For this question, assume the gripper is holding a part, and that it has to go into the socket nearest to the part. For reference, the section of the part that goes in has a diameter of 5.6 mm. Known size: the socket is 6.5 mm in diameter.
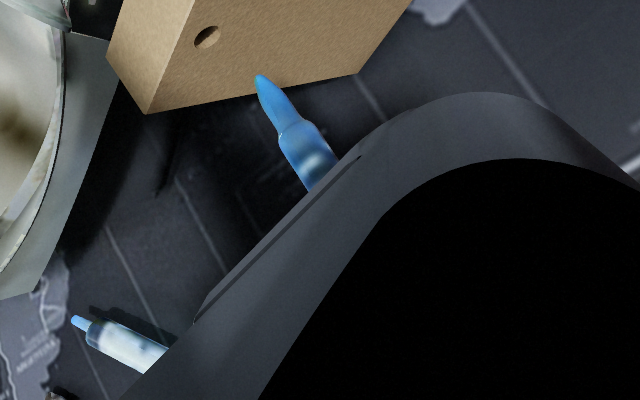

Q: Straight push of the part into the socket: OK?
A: No. Move the part 3 mm to the left and 3 mm nearer to the camera. Then push it straight in.
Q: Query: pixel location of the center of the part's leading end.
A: (257, 76)
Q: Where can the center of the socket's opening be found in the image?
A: (207, 37)
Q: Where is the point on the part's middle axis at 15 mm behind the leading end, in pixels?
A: (297, 132)
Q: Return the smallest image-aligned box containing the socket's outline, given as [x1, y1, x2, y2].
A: [193, 25, 221, 49]
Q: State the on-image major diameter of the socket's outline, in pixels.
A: 31 px
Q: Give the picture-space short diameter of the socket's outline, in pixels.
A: 18 px
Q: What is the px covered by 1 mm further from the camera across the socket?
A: 2.8
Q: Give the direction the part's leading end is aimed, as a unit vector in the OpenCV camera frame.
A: [-0.57, -0.79, 0.23]
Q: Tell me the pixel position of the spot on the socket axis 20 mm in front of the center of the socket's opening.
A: (261, 110)
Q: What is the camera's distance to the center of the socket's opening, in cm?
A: 12.7 cm
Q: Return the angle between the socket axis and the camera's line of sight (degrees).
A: 58 degrees
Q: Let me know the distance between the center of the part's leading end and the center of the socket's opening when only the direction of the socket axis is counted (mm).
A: 12 mm
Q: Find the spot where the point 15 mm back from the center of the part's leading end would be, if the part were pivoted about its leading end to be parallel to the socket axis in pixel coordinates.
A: (298, 131)
